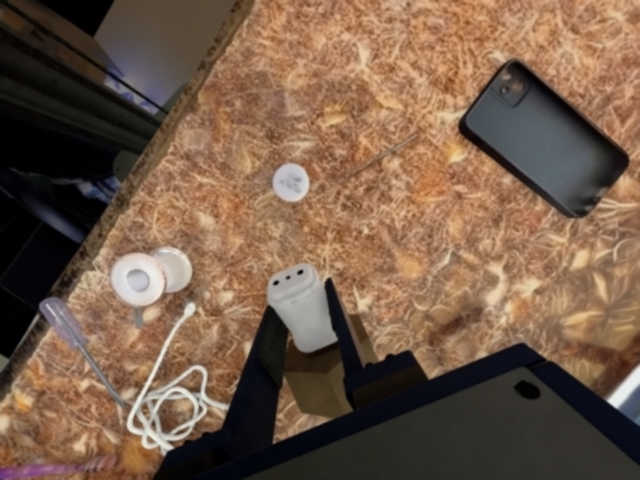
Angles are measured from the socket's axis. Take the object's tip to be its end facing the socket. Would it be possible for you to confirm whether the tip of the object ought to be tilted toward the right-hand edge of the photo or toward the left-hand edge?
It ought to be tilted toward the left-hand edge.

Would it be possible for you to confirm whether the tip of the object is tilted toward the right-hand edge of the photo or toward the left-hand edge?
It is tilted toward the right-hand edge.

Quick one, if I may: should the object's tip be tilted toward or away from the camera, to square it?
Toward

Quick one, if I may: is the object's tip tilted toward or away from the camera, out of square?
Away
